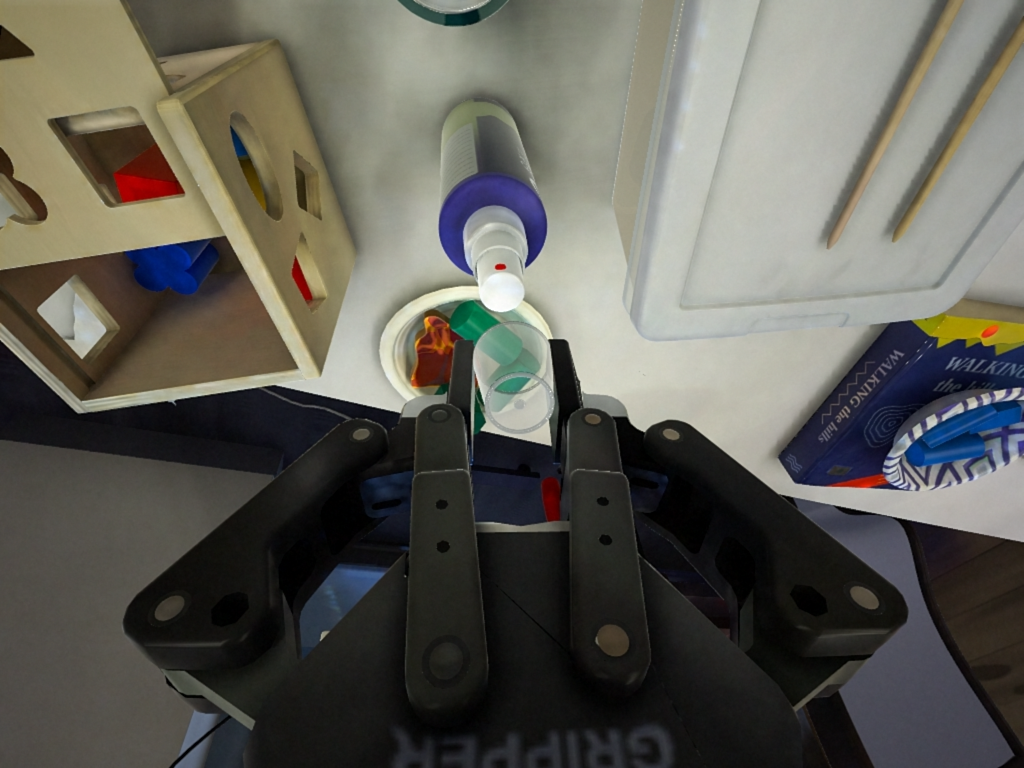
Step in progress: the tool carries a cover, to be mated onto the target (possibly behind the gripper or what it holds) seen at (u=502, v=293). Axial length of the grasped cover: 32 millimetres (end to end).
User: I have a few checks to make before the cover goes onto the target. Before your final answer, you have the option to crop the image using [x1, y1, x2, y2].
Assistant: [410, 230, 690, 510]
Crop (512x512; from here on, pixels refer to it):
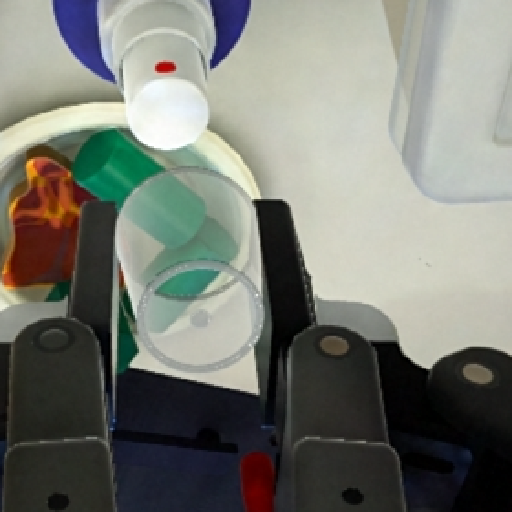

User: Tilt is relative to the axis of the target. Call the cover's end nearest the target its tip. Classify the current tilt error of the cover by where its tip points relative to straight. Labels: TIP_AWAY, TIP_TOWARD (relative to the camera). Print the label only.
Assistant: TIP_AWAY

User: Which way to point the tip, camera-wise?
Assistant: Toward the camera.
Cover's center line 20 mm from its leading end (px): (195, 285)
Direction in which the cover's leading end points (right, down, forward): [-0.06, -0.44, 0.89]
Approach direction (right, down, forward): [-0.09, -0.68, 0.73]
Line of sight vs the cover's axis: 24°
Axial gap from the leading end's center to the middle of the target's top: 38.6 mm
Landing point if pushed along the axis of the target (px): (170, 117)
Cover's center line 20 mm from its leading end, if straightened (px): (199, 314)
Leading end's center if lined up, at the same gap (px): (186, 233)
